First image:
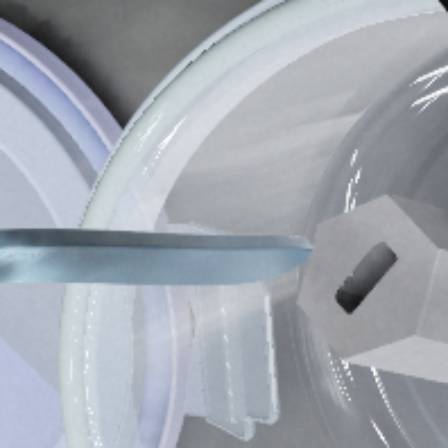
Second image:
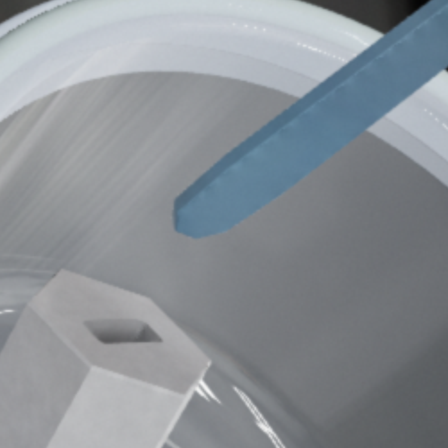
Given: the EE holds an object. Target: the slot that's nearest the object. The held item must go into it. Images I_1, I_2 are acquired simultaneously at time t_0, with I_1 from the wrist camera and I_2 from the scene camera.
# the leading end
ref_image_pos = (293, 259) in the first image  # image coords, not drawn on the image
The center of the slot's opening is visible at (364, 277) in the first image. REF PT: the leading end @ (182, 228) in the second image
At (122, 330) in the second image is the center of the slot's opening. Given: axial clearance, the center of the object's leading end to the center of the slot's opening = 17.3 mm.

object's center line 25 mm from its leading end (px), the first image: (223, 256)
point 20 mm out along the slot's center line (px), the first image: (280, 255)
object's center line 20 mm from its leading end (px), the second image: (289, 142)
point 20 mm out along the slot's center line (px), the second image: (189, 210)
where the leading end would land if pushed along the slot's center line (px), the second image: (124, 332)
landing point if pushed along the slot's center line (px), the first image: (366, 277)

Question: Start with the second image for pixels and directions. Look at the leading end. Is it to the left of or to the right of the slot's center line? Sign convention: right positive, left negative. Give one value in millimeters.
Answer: 0.4

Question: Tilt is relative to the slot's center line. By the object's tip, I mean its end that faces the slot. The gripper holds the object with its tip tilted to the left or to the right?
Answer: The tip is tilted to the left.

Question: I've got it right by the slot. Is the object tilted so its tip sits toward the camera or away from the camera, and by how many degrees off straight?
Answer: Tip away from the camera, 7°

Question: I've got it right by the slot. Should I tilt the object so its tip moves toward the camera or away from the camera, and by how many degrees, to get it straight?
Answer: Tip toward the camera, 7°

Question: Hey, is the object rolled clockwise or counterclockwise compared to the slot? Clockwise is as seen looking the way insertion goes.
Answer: clockwise
